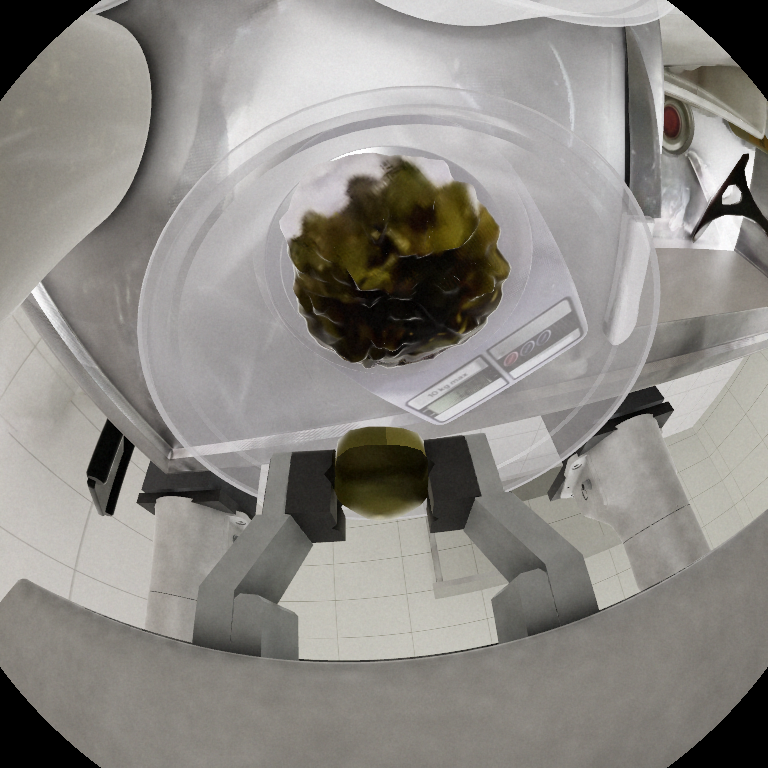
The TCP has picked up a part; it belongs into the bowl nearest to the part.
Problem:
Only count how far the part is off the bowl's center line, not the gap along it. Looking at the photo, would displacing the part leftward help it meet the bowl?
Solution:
No
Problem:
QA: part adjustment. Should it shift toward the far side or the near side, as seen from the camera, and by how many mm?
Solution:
Far side, 3 mm
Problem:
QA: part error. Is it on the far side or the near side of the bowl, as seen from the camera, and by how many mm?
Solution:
Near side, 3 mm
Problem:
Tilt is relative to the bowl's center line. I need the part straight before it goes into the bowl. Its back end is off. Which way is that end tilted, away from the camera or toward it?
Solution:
Toward the camera.
